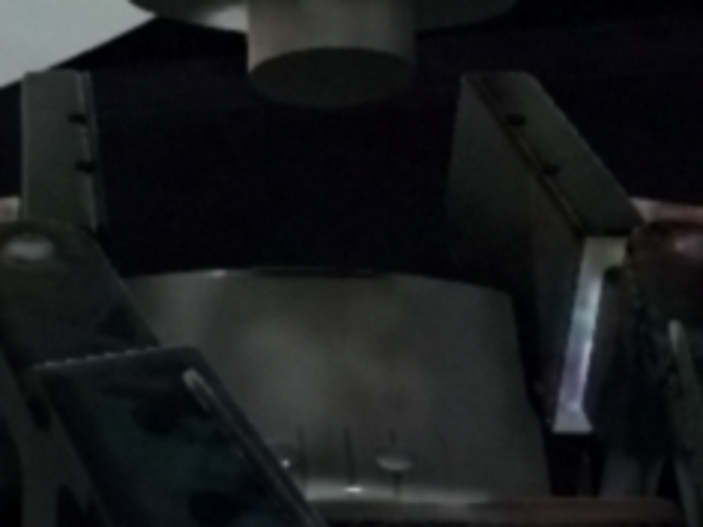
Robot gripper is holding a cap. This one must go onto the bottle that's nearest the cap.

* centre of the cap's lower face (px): (287, 321)
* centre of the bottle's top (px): (332, 78)
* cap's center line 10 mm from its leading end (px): (294, 416)
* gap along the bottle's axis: 27 mm
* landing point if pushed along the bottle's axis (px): (278, 79)

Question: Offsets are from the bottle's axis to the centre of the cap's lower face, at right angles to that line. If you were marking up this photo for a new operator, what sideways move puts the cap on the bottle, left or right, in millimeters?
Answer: Right, 6 mm

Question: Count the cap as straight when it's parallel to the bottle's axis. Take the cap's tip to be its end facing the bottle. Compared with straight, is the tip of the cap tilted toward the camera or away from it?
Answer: The tip is tilted 7° away from the camera.

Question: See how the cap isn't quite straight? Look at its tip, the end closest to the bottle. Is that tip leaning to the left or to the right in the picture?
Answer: Left

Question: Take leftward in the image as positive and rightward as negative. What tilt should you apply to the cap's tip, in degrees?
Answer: -2°
